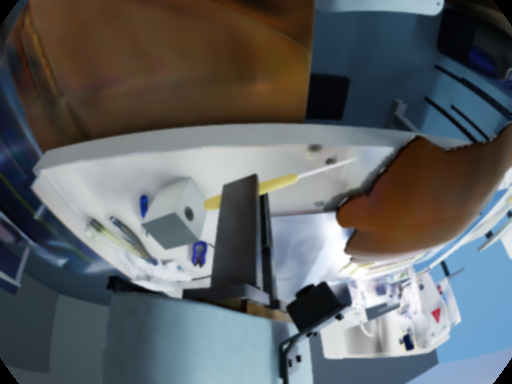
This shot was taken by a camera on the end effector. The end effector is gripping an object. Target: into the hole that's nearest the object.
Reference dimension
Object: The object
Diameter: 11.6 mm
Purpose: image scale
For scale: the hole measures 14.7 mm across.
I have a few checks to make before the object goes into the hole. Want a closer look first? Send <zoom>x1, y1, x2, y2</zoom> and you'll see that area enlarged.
<zoom>150, 170, 250, 270</zoom>
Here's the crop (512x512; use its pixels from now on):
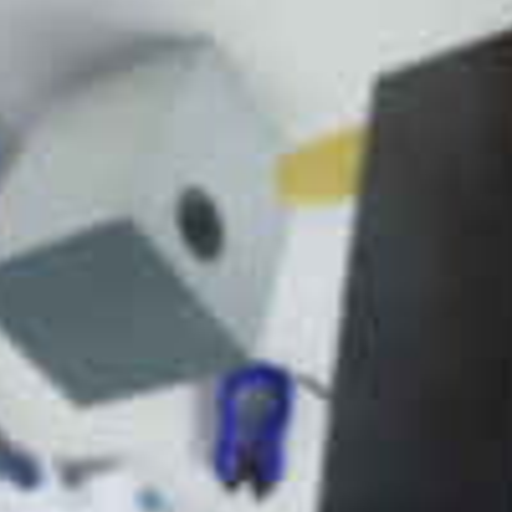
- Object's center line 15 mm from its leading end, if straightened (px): (356, 159)
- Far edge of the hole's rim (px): (220, 216)
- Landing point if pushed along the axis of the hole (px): (189, 217)
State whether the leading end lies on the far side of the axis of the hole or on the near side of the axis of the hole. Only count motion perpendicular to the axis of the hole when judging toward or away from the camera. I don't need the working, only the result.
Near side
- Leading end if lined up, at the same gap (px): (292, 192)
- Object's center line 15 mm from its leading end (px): (354, 162)
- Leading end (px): (281, 185)
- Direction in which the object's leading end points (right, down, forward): [-0.90, 0.28, 0.32]
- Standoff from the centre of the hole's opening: 20.1 mm
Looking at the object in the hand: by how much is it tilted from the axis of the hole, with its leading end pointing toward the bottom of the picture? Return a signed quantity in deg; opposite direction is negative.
-1
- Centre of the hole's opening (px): (201, 223)
